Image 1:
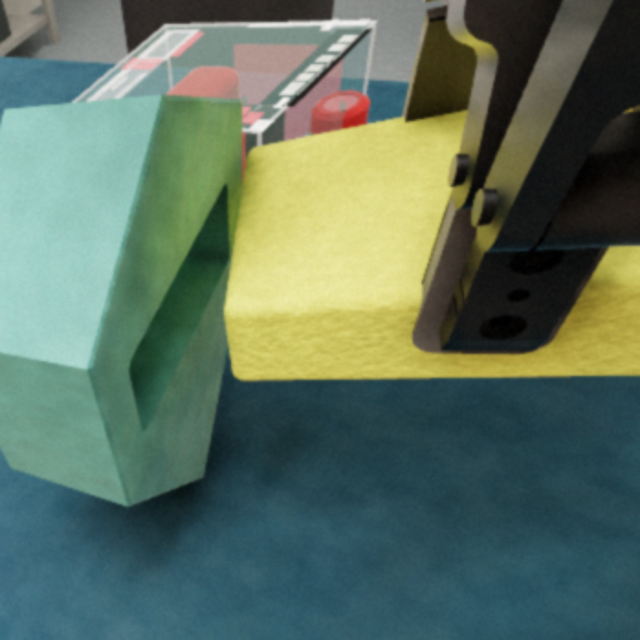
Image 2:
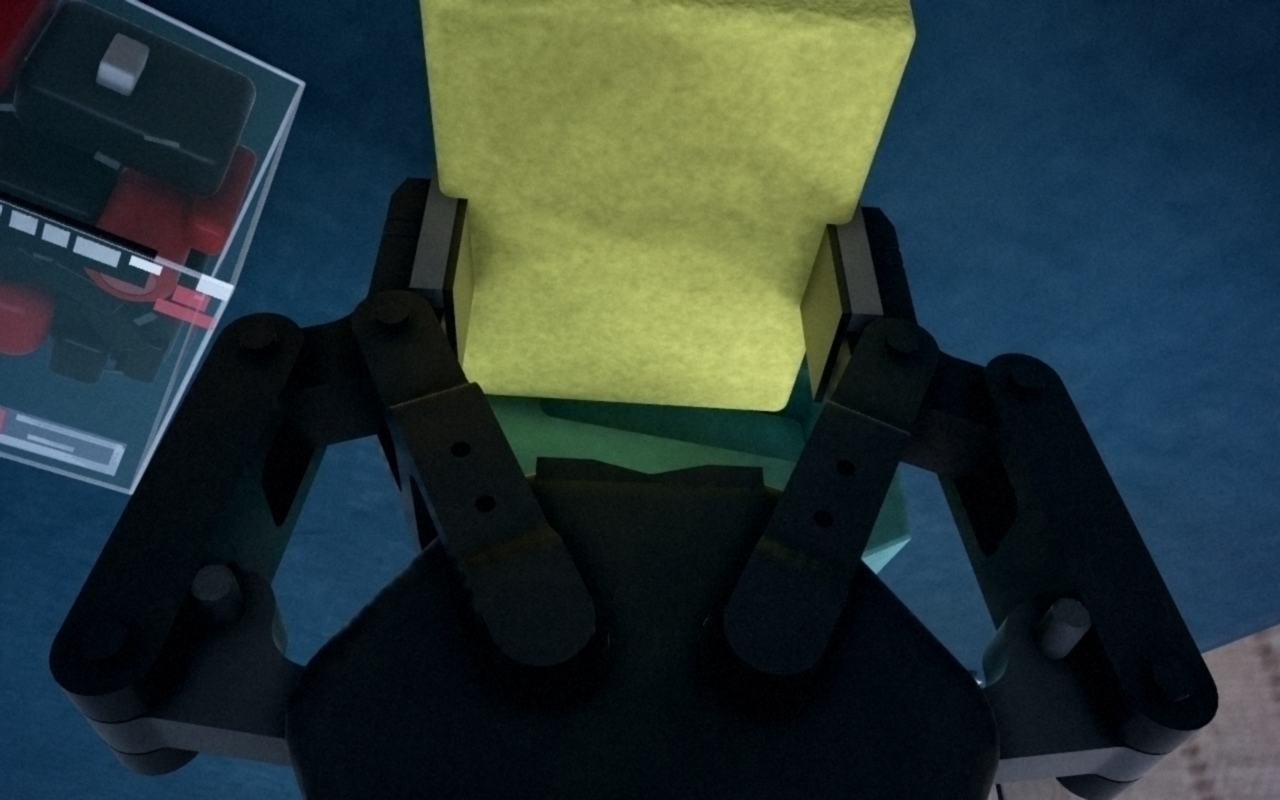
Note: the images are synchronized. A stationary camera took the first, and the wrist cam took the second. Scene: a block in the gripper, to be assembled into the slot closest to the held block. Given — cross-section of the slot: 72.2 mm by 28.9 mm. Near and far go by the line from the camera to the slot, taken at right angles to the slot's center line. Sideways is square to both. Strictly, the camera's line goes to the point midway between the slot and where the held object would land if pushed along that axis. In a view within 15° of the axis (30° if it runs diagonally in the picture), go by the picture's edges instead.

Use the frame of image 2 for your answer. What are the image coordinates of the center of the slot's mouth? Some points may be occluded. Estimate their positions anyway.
(696, 393)
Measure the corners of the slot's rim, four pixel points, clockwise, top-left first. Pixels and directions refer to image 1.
(227, 178), (229, 259), (143, 436), (127, 365)
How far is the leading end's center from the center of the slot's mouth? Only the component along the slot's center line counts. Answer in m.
0.0082 m
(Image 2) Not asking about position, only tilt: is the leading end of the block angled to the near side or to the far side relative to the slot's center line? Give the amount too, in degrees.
8° to the far side
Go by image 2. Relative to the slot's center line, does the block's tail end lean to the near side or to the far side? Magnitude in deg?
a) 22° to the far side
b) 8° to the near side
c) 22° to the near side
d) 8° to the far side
b
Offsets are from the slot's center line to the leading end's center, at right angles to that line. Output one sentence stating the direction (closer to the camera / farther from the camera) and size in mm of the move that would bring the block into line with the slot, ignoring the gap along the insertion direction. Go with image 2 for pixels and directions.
Move it 7.2 mm farther from the camera.
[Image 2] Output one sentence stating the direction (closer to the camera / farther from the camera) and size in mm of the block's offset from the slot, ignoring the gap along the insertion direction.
The block is 7.2 mm closer to the camera.
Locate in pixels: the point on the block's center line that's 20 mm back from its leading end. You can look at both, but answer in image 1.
(323, 249)
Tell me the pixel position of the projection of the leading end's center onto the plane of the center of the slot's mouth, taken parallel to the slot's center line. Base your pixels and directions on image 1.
(209, 256)
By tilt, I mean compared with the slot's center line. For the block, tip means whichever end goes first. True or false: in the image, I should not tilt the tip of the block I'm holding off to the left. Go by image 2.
False
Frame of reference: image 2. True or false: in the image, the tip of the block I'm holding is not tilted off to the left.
True
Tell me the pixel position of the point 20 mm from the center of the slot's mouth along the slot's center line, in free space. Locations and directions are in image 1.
(264, 313)
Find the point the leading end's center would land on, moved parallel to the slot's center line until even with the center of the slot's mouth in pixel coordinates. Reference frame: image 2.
(615, 380)
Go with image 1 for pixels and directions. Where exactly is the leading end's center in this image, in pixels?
(239, 258)
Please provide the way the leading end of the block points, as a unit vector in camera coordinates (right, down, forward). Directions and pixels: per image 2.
[-0.08, 0.56, 0.82]
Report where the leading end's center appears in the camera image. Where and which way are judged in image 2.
(625, 357)
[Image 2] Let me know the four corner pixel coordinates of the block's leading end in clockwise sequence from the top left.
(474, 301), (777, 321), (784, 415), (461, 396)
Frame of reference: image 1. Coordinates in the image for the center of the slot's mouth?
(186, 304)
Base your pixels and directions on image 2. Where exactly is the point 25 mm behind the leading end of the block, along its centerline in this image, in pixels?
(634, 283)
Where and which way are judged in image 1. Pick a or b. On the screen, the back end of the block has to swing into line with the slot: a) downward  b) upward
a
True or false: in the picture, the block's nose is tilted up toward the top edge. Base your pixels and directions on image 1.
False
